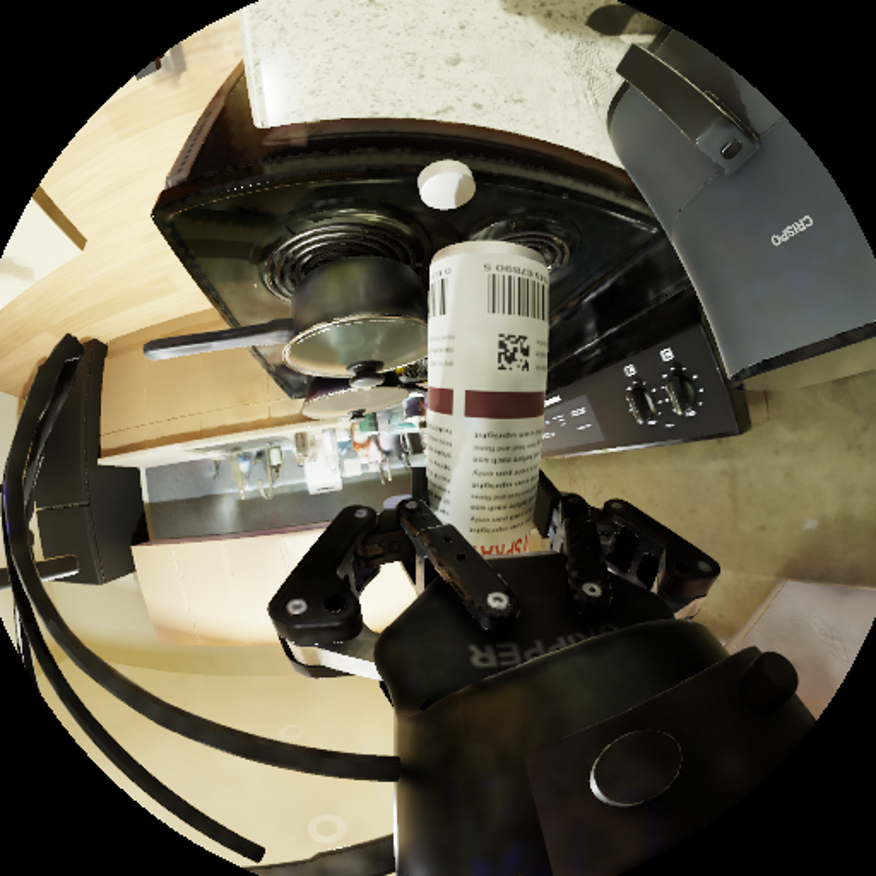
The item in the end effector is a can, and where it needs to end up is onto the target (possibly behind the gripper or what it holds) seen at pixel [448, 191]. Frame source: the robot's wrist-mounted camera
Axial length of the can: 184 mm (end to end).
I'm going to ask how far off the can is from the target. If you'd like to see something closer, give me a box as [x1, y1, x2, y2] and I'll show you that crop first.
[240, 60, 680, 500]
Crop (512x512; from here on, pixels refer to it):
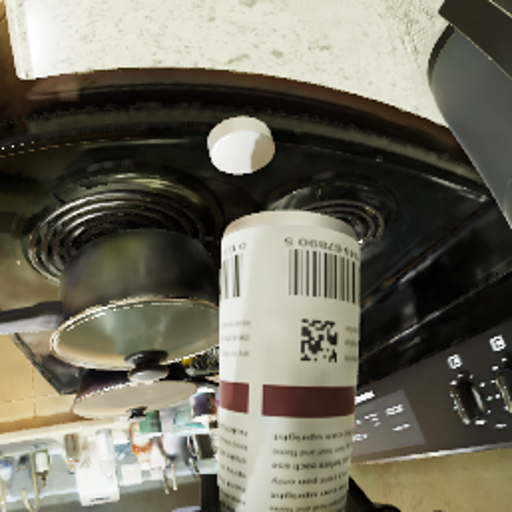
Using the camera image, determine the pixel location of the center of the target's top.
(243, 153)
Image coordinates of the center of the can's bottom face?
(290, 232)
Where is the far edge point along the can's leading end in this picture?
(297, 249)
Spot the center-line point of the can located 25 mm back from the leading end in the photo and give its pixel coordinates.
(290, 293)
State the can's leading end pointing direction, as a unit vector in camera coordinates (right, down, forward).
[0.02, -0.97, -0.23]
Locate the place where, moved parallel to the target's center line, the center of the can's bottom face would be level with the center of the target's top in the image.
(271, 171)
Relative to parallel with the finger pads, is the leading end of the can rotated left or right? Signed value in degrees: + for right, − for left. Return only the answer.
0
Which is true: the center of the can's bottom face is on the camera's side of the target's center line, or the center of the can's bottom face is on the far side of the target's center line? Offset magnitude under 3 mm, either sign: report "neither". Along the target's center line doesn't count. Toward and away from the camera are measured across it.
Far side
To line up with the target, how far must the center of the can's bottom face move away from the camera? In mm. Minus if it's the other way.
-15.2
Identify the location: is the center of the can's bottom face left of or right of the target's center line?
Right
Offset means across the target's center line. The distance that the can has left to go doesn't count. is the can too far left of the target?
no
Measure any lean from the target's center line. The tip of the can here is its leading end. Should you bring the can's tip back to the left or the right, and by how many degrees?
The left, 14°
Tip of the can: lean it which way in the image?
Left
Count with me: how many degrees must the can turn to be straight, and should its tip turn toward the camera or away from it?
15 degrees, away from the camera.
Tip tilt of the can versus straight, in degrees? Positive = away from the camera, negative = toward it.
-15°
